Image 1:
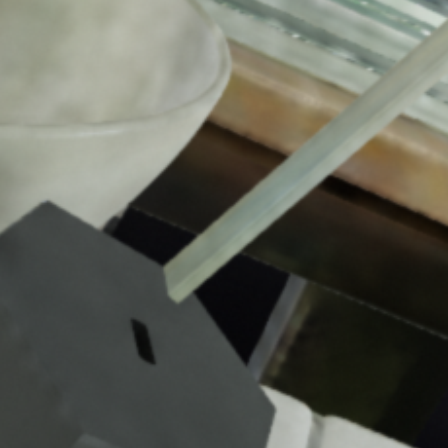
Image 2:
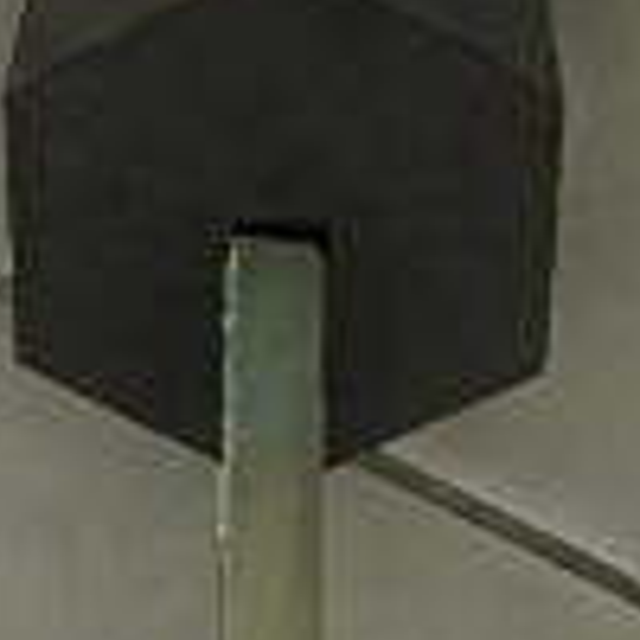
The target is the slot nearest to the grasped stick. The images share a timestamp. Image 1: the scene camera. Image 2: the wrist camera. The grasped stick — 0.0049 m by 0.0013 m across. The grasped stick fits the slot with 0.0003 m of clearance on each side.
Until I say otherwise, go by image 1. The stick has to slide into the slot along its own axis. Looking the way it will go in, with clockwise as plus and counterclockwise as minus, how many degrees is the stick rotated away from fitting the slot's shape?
+8°

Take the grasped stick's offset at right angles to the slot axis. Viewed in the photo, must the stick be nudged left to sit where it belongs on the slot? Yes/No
No

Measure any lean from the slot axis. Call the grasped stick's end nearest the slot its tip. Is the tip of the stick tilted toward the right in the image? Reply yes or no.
no

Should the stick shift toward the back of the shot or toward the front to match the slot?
Toward the back

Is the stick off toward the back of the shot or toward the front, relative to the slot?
Toward the front

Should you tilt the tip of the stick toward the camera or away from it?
away

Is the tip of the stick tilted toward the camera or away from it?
toward

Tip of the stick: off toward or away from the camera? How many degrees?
Toward, 4°
